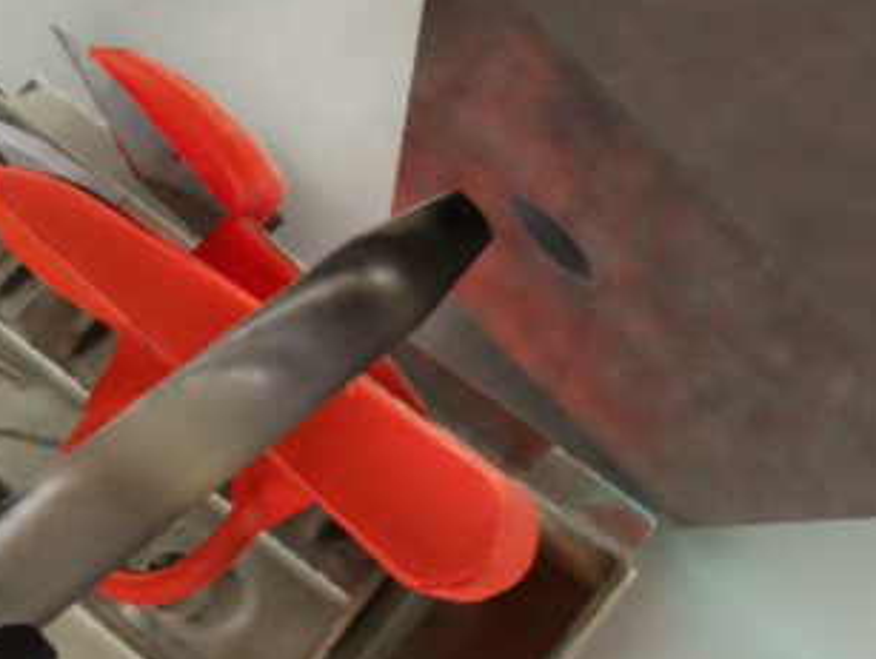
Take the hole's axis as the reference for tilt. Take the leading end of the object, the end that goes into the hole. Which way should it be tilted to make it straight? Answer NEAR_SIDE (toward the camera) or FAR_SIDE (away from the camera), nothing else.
NEAR_SIDE
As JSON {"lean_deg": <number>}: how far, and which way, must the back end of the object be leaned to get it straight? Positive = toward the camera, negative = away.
{"lean_deg": -7.9}
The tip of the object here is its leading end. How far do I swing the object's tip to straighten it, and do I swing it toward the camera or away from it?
7.9°, toward the camera
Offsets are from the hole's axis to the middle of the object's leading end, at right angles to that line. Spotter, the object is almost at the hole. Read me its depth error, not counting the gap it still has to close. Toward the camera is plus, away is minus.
+7.2 mm
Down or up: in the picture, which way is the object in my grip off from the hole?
up
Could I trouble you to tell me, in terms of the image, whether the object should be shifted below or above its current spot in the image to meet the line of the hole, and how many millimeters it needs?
Below, 6.9 mm
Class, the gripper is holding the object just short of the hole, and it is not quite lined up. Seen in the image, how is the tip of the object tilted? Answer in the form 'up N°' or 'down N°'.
down 5.2°
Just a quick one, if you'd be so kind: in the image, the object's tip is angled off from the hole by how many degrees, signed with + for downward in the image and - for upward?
+5.2°
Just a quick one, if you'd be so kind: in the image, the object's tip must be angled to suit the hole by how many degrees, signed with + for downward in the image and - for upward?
-5.2°
